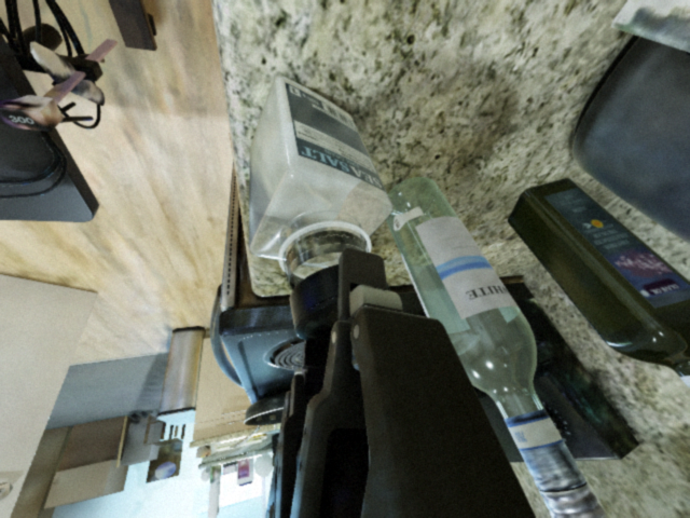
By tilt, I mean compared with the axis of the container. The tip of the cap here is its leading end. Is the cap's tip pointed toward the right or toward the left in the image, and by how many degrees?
Toward the left, 3.6°
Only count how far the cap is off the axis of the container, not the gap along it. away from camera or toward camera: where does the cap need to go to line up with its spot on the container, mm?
toward camera, 5.6 mm
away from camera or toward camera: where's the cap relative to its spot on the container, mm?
away from camera, 5.6 mm
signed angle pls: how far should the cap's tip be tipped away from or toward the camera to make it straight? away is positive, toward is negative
+2.8°
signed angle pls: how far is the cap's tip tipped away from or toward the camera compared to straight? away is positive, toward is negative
-2.8°
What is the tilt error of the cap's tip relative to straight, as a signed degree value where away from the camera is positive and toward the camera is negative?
-2.8°
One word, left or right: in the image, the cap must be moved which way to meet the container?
left
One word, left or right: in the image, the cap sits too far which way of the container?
right
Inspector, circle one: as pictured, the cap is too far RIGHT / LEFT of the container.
Right
